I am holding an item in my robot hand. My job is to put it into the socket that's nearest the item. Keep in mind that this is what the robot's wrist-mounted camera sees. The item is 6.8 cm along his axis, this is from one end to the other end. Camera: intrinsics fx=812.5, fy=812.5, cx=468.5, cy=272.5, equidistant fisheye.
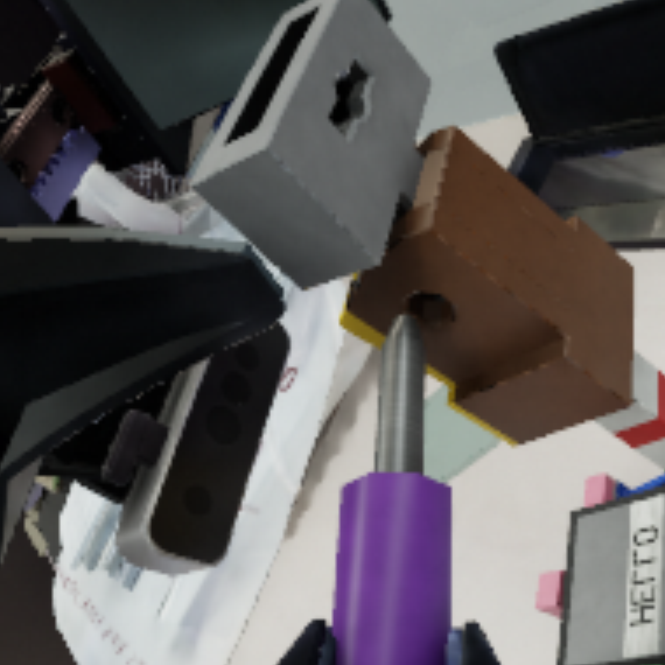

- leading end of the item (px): [405, 319]
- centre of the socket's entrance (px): [429, 309]
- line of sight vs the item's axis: 54.4°
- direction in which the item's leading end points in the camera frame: [-0.01, -0.78, 0.63]
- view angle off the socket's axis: 53.4°
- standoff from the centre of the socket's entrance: 3 mm
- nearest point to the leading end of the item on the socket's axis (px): [426, 322]
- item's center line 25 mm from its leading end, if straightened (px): [373, 458]
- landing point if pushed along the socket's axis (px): [408, 306]
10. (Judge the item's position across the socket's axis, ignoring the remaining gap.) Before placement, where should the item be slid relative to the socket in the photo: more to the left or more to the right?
It should be slid more to the right.
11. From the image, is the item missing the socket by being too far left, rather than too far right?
Yes
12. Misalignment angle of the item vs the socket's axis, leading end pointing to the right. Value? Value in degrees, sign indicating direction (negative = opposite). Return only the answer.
-8.3
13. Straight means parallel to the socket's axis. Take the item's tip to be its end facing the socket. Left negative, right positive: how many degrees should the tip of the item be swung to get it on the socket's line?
8.3°
